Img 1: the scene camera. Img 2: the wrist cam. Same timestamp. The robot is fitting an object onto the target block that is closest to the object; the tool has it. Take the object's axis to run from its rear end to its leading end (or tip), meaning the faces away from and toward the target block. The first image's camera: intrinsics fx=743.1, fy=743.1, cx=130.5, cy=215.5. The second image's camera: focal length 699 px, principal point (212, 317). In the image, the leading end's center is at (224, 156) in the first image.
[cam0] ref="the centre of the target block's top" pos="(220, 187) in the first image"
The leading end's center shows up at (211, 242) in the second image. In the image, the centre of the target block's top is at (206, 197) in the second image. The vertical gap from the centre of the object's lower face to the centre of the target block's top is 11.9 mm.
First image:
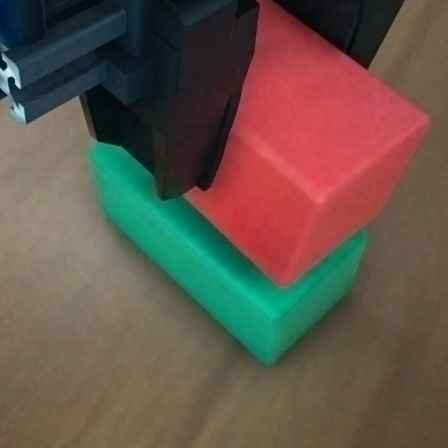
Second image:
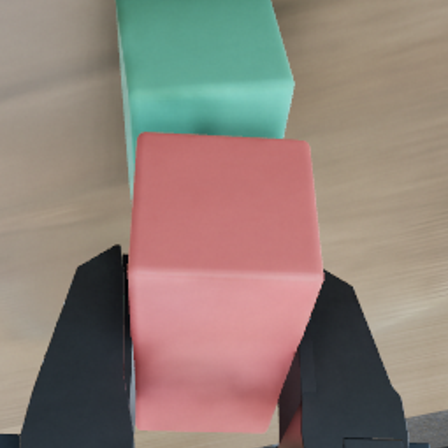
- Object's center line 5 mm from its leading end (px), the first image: (228, 140)
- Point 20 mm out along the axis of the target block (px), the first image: (220, 134)
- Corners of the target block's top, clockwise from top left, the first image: (84, 150), (176, 79), (373, 229), (275, 321)
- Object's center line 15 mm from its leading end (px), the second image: (211, 304)
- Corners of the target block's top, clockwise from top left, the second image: (127, 95), (298, 83), (259, 267), (140, 279)
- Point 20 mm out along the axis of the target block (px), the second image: (221, 277)
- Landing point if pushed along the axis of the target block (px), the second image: (202, 196)
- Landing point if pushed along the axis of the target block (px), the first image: (224, 186)

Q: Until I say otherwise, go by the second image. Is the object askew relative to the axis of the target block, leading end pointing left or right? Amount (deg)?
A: 8 degrees right

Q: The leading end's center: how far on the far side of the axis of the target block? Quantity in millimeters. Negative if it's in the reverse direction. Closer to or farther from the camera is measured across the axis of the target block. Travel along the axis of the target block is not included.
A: -0.6

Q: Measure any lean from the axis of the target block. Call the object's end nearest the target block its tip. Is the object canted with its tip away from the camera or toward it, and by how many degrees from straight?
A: Tip away from the camera, 4°

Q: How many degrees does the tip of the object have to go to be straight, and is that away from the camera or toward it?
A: 4°, toward the camera

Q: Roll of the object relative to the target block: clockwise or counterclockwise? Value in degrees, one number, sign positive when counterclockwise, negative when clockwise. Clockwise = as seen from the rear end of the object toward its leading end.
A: -1

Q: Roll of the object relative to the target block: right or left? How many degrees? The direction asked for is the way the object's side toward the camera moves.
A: 1 degree right

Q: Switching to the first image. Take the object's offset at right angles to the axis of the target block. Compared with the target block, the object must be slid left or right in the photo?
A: Left
